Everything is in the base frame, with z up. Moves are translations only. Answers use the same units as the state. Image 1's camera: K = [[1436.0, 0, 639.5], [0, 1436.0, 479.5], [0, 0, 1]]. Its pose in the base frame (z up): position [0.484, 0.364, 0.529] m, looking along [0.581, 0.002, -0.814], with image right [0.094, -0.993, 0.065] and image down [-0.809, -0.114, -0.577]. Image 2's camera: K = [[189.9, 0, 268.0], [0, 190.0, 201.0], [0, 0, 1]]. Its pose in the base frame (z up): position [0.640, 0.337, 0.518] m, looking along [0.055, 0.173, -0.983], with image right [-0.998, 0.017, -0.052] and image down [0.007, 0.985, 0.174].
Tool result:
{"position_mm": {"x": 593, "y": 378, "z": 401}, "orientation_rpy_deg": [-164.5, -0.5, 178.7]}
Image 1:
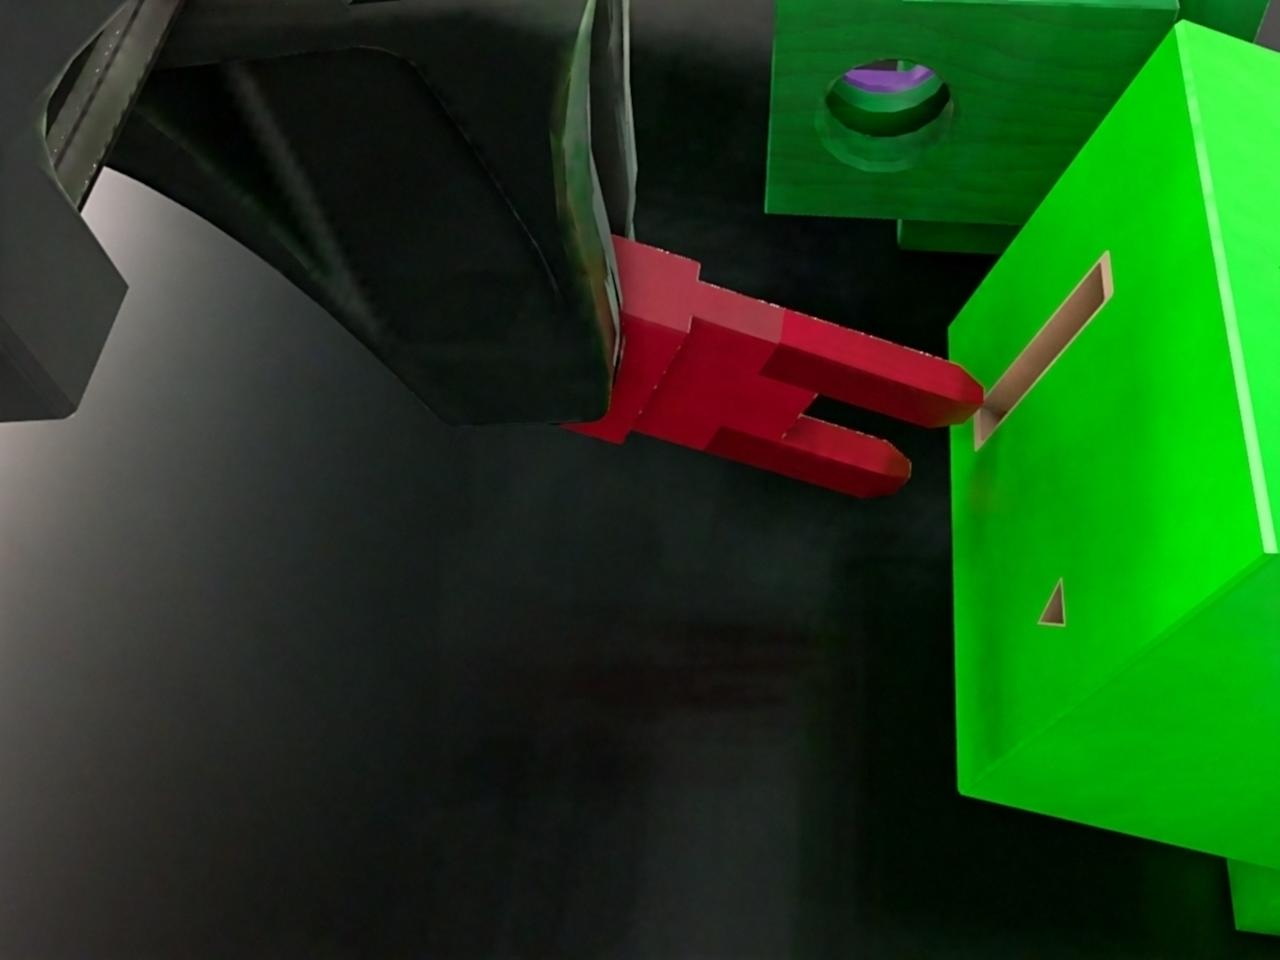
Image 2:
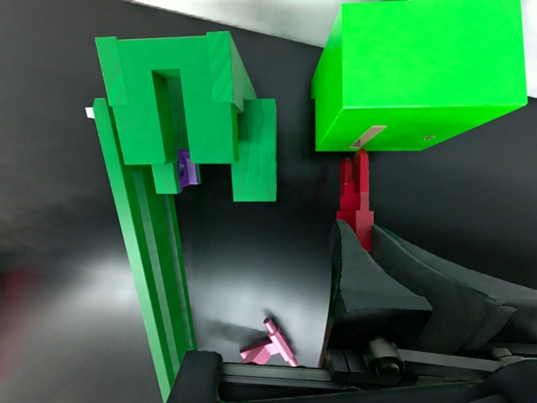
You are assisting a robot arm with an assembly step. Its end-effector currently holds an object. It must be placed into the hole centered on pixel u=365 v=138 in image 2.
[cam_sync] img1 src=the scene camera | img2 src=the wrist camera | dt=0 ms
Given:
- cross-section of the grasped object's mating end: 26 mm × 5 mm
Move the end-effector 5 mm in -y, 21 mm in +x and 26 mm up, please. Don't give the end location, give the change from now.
{"x": 21, "y": -5, "z": 26}
